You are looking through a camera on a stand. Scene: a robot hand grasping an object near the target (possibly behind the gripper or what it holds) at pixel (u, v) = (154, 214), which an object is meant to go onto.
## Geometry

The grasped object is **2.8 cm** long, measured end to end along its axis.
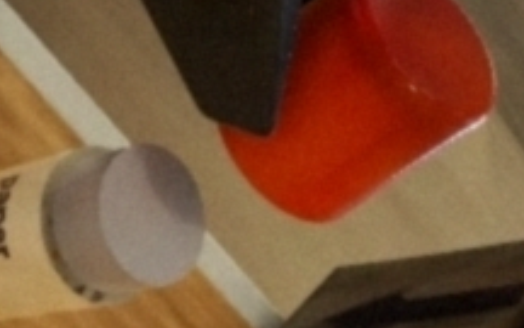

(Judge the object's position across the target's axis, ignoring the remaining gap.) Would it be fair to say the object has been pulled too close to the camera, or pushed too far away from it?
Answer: pushed

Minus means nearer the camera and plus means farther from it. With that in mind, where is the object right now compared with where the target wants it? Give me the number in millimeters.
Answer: +11 mm

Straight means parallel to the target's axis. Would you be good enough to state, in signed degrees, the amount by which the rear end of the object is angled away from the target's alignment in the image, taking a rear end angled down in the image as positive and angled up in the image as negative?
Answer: -19°

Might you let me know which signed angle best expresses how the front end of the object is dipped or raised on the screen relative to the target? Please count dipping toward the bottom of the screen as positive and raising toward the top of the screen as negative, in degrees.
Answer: +19°

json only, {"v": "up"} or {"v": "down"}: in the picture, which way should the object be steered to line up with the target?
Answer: {"v": "down"}

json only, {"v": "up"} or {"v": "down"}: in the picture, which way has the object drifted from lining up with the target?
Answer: {"v": "up"}
